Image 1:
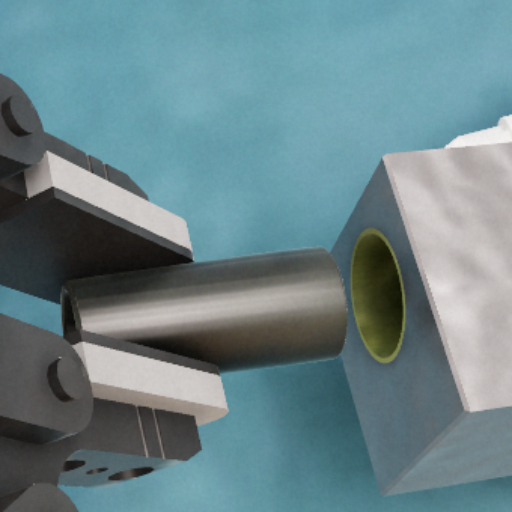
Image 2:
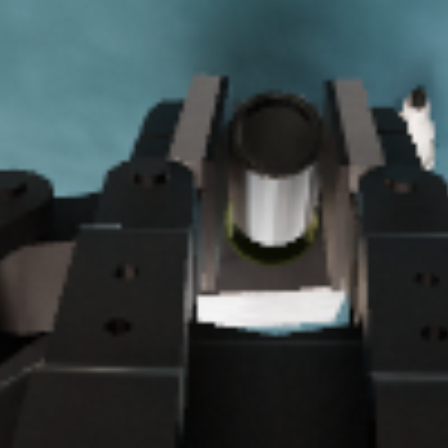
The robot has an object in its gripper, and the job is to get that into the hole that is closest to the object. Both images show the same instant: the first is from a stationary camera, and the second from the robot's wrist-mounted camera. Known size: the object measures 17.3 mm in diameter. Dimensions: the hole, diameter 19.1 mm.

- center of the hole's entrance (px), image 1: (376, 295)
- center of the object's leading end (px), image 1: (326, 302)
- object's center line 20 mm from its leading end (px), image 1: (199, 319)
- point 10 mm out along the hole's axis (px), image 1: (314, 303)
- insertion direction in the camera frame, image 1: [0.97, -0.12, 0.22]
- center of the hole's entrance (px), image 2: (271, 220)
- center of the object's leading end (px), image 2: (273, 205)
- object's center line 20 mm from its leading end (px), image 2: (274, 172)
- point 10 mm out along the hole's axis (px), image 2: (272, 206)
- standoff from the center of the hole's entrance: 7.8 mm
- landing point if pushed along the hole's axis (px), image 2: (272, 216)
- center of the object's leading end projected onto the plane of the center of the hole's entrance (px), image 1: (374, 296)

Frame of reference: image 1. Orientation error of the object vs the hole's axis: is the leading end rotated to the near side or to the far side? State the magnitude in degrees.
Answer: 1 degree to the far side

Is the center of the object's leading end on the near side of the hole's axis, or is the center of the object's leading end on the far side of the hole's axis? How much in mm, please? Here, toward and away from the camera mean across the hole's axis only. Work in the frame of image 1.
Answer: 0.9 mm to the far side

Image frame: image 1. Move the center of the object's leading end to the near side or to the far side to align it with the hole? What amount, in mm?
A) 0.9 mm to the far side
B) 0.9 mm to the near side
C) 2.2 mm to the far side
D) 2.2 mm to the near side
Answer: B

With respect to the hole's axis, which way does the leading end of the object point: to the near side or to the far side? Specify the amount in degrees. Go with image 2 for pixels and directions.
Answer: 1 degree to the far side
